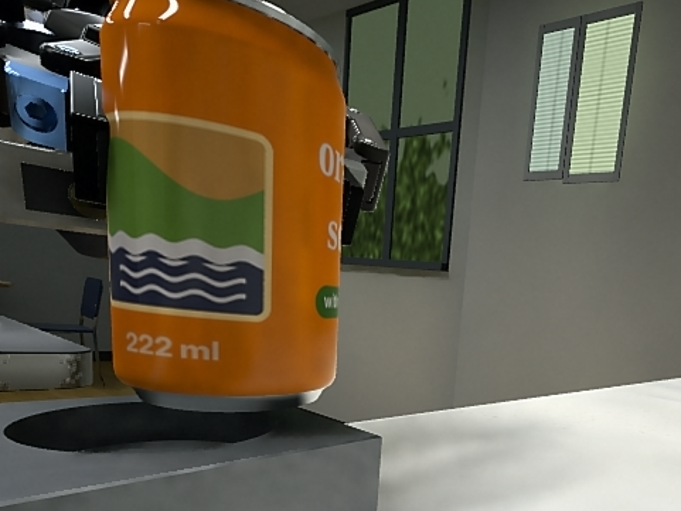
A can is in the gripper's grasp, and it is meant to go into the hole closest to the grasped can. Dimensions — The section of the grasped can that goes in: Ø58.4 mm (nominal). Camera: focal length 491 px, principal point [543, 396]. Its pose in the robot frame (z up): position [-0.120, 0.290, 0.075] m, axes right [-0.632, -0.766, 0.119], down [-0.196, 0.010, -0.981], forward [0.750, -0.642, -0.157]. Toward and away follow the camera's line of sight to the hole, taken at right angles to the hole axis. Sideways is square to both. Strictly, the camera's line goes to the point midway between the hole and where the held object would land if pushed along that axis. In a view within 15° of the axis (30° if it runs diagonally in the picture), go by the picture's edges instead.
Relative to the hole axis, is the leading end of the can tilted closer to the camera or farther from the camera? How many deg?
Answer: farther, 1°
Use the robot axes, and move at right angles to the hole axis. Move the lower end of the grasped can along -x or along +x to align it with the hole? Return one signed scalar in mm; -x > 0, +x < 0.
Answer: +8
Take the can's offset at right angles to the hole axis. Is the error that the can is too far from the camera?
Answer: Yes
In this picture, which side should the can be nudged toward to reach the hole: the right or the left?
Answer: It should be nudged toward the left.
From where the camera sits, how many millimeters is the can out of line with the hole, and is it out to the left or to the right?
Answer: 19 mm, to the right
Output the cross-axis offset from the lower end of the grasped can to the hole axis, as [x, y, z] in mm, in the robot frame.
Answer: [-8.4, 19.8, 0.0]
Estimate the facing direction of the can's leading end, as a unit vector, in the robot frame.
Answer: [0.01, -0.02, -1.00]
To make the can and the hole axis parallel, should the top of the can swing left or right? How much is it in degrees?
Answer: right, 1°
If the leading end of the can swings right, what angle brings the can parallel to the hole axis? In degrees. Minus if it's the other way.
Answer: -1
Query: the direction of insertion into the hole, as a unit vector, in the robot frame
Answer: [0.00, 0.00, -1.00]
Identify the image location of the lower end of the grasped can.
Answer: [235, 395]
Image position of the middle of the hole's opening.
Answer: [158, 422]
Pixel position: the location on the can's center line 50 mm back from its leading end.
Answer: [235, 233]
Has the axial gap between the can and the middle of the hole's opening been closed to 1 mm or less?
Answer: no
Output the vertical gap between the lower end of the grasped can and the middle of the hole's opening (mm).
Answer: 6 mm
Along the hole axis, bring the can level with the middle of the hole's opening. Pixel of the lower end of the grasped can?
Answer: [235, 413]
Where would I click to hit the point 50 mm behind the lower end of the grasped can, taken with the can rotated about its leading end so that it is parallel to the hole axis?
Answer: [239, 234]
